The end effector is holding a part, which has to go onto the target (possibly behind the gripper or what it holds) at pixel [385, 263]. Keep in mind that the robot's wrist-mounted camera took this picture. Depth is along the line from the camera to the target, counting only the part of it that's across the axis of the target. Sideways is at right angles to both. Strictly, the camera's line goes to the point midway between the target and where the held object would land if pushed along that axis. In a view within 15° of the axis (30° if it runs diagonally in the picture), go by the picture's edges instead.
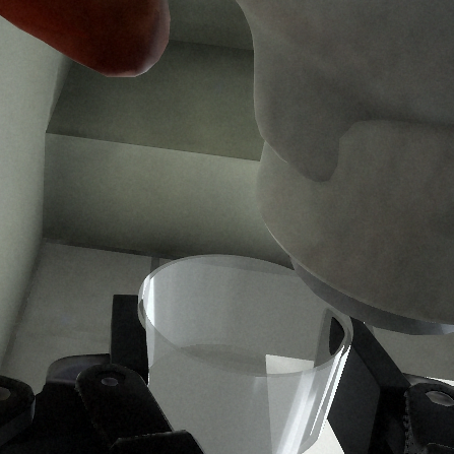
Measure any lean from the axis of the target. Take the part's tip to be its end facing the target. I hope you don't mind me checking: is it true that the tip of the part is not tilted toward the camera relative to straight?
Yes
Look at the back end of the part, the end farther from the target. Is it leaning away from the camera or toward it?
Toward it
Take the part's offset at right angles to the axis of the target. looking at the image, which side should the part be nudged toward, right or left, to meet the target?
right
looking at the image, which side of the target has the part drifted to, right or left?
left
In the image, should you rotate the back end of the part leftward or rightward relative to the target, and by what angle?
Leftward, 4.8°
